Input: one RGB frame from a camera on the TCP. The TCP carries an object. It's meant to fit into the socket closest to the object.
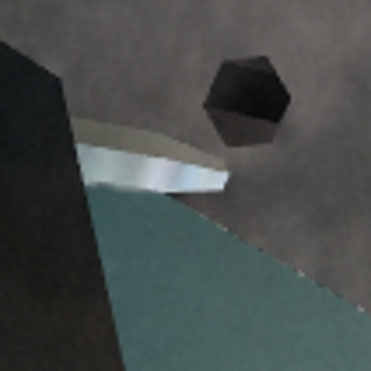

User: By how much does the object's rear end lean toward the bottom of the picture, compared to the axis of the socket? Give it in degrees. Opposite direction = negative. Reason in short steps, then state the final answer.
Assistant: Leading end at (215, 175)
10 mm back along its center line: (129, 160)
If it were straight, that would be at (129, 159)
The difference has a component of 1.0 px toward the bottom of the picture
At about 15.37 px/mm, that's 1.0 / 15.37 = 0.1 mm
Its rear end leans asin(0.1 / 10) = 1° that way, so its leading end points toward the top of the picture
=> 1
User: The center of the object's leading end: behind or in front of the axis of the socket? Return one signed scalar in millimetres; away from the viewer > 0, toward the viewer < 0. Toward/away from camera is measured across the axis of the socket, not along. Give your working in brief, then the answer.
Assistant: Leading end at (215, 175), socket at (246, 101)
Gap along the axis ≈ 5.7 mm
Pushed straight in, it lands at (260, 184)
Its miss has a component of 30.9 px toward the viewer
Scale that way ≈ 11.86 px/mm
Offset = 30.9 / 11.86 = 2.6 mm
=> -2.6
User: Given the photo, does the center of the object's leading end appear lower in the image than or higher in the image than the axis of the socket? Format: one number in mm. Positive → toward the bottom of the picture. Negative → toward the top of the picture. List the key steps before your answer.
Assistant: Leading end at (215, 175), socket at (246, 101)
Gap along the axis ≈ 5.7 mm
Pushed straight in, it lands at (260, 184)
Its miss has a component of 77.6 px toward the bottom of the picture
Scale that way ≈ 14.24 px/mm
Offset = 77.6 / 14.24 = 5.4 mm
=> 5.4
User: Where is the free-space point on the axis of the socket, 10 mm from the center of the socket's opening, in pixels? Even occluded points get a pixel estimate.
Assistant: (165, 82)
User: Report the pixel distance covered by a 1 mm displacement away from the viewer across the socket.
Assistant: 11.8
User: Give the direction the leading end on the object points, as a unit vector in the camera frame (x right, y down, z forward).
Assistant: [0.57, 0.12, 0.81]
